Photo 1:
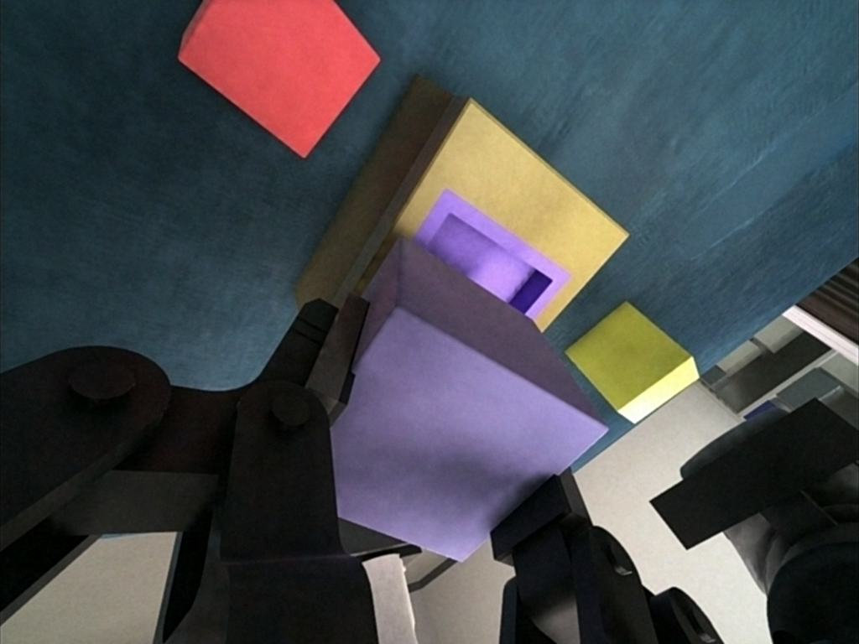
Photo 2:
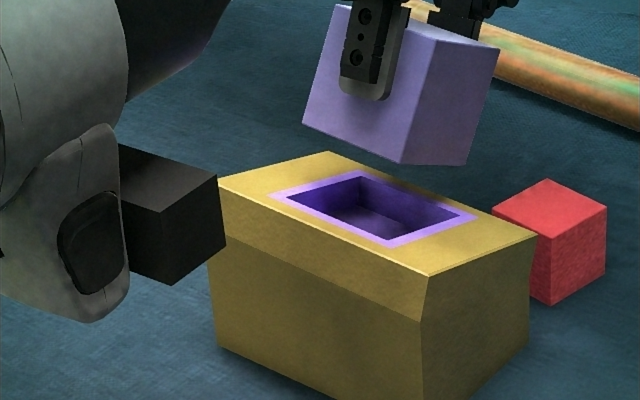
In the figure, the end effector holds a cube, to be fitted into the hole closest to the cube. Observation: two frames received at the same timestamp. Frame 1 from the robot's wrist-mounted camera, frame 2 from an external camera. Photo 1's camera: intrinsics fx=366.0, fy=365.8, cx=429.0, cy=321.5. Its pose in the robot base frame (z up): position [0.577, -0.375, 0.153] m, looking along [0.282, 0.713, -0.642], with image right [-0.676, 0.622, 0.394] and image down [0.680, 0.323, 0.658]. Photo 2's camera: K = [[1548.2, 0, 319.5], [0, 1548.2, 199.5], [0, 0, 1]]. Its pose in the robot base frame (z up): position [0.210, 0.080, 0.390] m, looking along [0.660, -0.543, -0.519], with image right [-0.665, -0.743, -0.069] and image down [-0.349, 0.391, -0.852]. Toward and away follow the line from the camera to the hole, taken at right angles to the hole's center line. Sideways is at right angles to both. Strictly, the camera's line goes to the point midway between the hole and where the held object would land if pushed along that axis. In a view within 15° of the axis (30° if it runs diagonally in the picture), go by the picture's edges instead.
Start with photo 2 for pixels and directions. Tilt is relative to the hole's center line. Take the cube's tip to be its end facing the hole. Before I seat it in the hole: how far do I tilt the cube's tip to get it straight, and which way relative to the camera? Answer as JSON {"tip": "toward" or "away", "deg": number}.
{"tip": "away", "deg": 8}

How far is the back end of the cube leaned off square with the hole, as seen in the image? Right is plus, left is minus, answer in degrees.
7°

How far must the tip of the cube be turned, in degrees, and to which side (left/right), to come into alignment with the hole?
7 degrees, right

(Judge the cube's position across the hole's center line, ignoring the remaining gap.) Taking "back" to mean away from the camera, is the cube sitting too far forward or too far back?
too far back

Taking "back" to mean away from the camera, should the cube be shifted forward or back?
forward
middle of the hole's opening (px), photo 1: (463, 304)
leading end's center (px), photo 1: (425, 340)
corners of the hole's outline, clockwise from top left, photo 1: (449, 211), (553, 280), (474, 373), (371, 329)
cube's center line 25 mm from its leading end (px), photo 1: (429, 387)
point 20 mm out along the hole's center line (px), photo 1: (480, 334)
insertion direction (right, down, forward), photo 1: [-0.19, -0.53, 0.82]
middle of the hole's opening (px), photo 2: (373, 206)
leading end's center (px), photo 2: (383, 145)
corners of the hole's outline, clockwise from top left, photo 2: (284, 197), (361, 175), (460, 215), (387, 240)
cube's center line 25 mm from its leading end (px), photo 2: (401, 86)
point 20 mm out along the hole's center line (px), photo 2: (382, 159)
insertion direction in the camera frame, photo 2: [-0.15, 0.93, 0.34]
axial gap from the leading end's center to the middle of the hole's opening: 20.1 mm
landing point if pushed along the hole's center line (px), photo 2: (375, 191)
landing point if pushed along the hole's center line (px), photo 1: (415, 309)

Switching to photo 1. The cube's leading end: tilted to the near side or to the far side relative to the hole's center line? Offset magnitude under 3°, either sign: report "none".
far side
